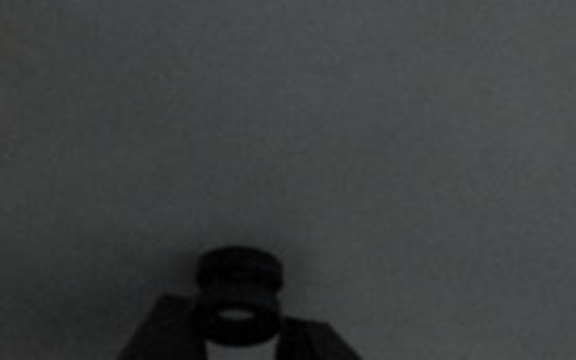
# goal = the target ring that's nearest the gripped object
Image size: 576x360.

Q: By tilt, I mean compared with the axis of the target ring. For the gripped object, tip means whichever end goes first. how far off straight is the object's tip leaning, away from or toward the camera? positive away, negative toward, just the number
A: +7°

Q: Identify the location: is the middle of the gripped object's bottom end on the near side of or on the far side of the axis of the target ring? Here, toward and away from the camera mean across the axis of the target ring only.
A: Near side

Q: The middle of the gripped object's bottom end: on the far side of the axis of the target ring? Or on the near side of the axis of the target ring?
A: Near side

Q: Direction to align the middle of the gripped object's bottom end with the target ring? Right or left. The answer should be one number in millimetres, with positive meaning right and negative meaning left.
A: 0.2

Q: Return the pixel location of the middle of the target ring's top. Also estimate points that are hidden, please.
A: x=238, y=284

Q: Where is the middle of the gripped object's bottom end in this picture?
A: x=236, y=306

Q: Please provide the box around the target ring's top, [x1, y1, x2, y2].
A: [195, 262, 283, 303]

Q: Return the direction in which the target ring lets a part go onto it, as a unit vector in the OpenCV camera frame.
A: [0.08, -0.78, 0.62]

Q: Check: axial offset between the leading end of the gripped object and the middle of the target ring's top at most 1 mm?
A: No

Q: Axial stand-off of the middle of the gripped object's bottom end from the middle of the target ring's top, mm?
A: 3.3 mm

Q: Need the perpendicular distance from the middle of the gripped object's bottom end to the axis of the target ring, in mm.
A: 1.6 mm
